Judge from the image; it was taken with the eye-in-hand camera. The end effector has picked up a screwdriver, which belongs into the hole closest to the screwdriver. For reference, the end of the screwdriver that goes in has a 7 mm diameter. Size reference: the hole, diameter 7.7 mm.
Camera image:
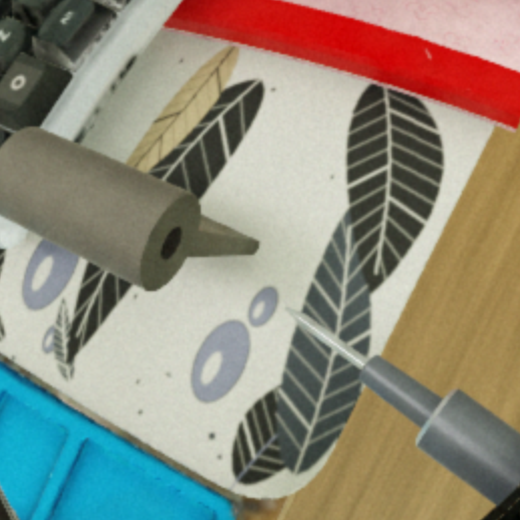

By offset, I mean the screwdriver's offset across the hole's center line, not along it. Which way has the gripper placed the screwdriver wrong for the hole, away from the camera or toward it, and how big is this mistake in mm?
Toward the camera, 3.5 mm.

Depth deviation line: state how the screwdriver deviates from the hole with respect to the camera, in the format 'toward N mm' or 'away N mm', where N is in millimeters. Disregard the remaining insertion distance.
toward 3.5 mm

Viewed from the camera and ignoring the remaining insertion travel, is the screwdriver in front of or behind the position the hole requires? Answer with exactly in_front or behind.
in_front

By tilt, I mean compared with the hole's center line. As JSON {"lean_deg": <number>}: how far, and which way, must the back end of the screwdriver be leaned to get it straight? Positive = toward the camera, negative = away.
{"lean_deg": -7}

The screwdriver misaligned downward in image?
Yes

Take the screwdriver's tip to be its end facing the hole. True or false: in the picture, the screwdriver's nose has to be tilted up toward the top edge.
False

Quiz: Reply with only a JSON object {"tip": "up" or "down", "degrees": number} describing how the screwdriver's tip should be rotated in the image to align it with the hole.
{"tip": "down", "degrees": 9}

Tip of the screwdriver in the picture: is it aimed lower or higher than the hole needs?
higher
